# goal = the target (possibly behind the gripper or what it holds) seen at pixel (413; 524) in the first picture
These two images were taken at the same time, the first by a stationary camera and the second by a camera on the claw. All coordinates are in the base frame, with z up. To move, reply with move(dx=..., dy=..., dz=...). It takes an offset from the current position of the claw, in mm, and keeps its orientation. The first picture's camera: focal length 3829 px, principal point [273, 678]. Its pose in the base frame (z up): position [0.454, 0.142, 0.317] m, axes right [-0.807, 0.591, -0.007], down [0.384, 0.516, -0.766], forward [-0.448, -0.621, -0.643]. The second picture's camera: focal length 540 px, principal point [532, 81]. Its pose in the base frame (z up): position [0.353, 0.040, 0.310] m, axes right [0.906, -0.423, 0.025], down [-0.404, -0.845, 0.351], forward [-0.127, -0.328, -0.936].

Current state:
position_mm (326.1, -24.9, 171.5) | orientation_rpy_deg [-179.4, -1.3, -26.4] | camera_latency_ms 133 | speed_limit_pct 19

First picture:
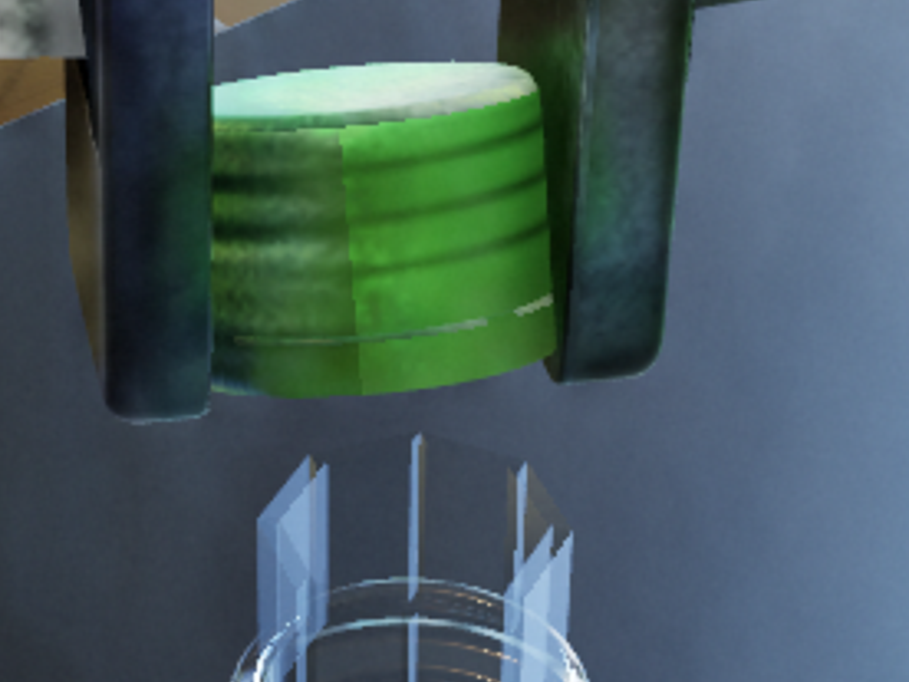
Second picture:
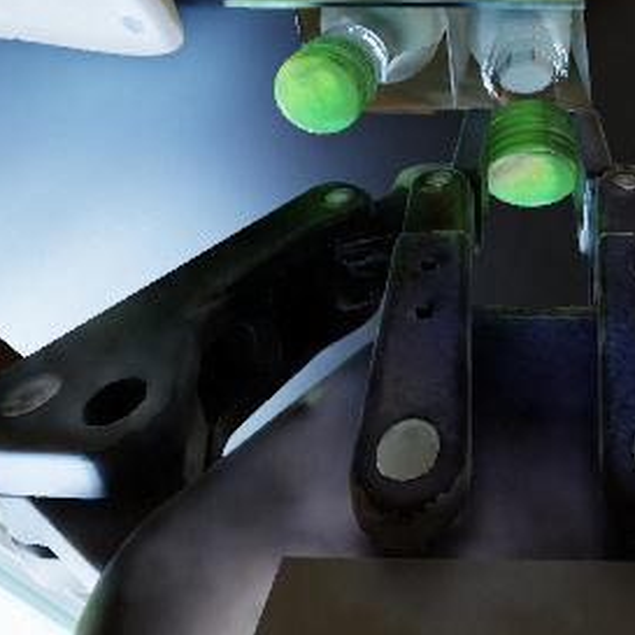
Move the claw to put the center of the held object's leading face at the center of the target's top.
move(dx=2.5, dy=8.0, dz=-8.0)
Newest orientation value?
[-179.4, -1.3, -26.4]
